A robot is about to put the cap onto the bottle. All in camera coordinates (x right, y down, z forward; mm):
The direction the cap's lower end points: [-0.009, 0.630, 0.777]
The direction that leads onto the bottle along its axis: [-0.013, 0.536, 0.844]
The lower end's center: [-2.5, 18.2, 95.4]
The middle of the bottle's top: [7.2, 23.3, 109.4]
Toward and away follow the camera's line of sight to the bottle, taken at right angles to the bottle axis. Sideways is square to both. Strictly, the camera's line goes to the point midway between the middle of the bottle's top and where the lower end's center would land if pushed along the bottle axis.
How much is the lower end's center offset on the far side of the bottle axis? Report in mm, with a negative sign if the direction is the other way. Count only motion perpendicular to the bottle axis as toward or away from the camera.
-4.2
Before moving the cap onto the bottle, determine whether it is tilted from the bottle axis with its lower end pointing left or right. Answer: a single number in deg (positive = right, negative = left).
1
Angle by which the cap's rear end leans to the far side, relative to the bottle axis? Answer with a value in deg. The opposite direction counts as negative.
7
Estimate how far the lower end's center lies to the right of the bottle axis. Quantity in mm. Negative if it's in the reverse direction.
-9.5
